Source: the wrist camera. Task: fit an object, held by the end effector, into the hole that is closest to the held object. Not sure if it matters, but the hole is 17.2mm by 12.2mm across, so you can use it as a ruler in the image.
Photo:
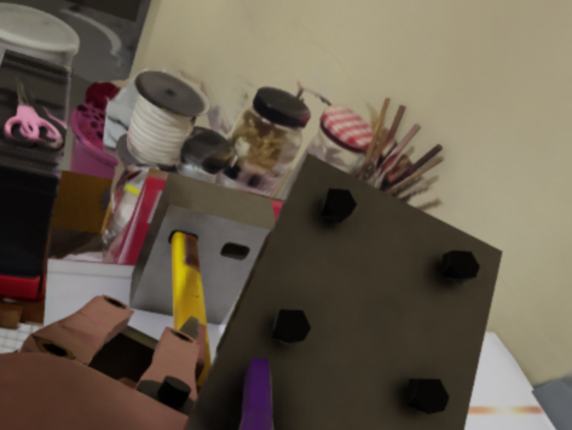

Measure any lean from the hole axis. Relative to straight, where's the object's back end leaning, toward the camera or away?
It's leaning toward the camera.
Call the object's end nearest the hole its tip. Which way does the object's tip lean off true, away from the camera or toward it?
Away
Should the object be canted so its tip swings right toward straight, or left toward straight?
Right
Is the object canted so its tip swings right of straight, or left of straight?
Left
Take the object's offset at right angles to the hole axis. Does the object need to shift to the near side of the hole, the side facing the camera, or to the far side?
far
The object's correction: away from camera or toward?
Away from the camera.
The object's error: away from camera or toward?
Toward the camera.
